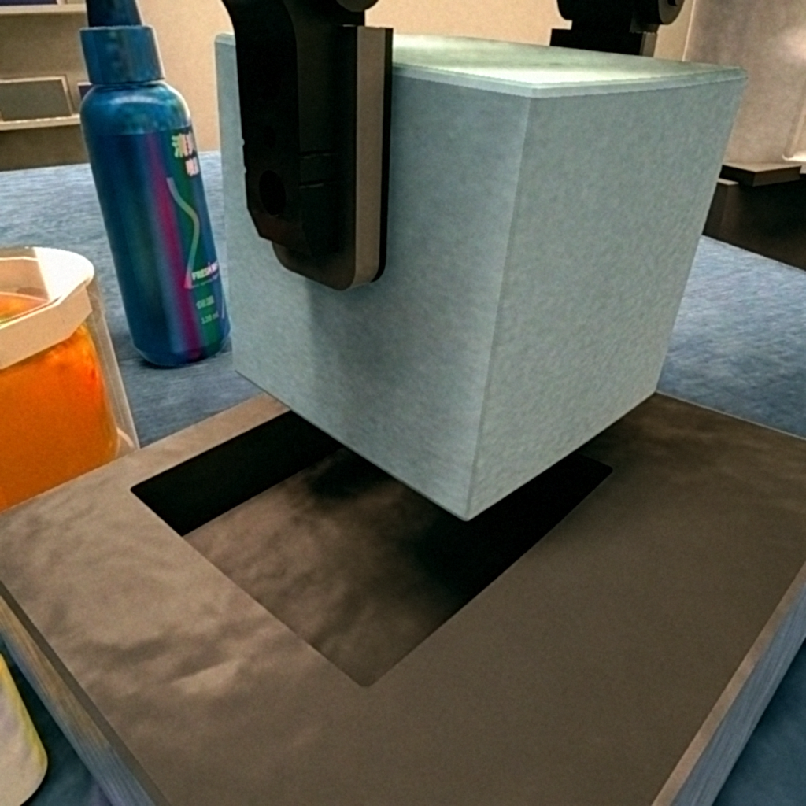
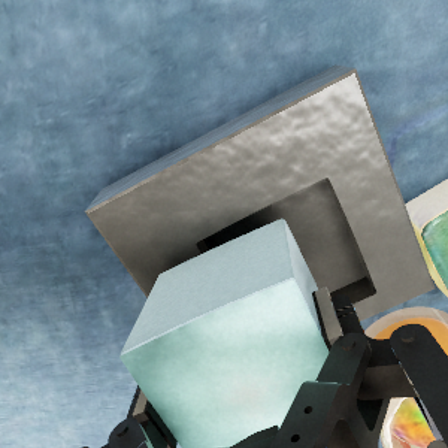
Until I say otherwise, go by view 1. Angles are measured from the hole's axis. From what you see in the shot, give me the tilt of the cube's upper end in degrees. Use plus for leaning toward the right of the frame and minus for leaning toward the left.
6°
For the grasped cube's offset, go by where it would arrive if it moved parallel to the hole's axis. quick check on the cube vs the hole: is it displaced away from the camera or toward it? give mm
away from the camera, 19.1 mm
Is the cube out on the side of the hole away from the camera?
Yes
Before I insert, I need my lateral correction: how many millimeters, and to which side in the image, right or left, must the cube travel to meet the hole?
17.8 mm, left
